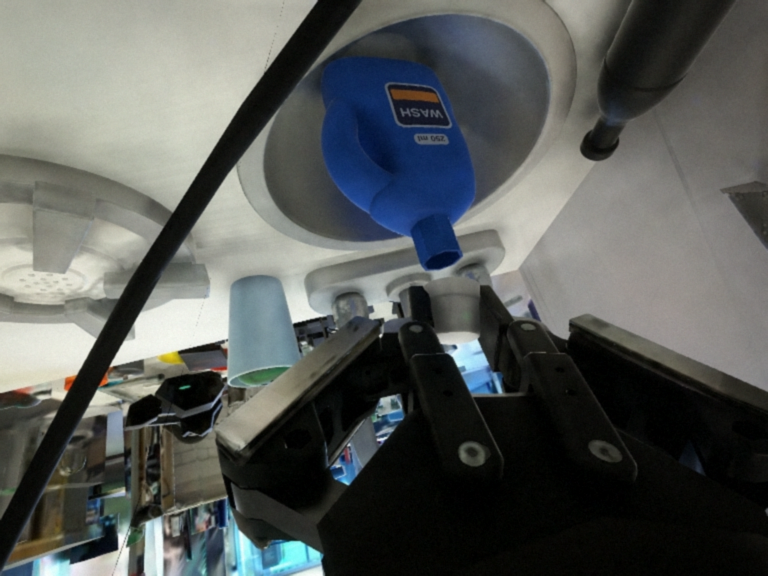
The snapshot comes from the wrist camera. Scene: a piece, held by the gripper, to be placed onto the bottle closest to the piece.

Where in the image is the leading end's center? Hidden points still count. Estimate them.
(450, 288)

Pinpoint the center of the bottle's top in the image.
(442, 260)

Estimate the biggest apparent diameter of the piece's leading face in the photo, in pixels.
58

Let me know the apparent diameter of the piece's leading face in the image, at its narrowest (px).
22

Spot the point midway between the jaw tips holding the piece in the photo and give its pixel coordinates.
(448, 304)

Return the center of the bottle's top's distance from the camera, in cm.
17.6 cm

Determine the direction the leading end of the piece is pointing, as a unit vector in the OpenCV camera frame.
[0.00, -0.92, 0.39]

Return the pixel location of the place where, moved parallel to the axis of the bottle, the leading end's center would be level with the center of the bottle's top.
(440, 260)

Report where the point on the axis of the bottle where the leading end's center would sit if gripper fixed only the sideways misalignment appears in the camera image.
(451, 288)

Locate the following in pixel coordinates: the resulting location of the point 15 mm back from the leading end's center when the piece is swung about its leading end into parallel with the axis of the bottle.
(461, 319)

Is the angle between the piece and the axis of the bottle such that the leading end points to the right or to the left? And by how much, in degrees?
14 deg right

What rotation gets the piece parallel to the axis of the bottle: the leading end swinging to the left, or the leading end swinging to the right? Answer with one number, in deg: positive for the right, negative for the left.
-14

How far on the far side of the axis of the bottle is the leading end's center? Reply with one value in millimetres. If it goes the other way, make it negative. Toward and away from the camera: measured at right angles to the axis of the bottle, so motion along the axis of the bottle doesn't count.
-0.5

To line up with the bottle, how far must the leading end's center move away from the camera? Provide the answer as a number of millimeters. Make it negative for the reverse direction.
0.5
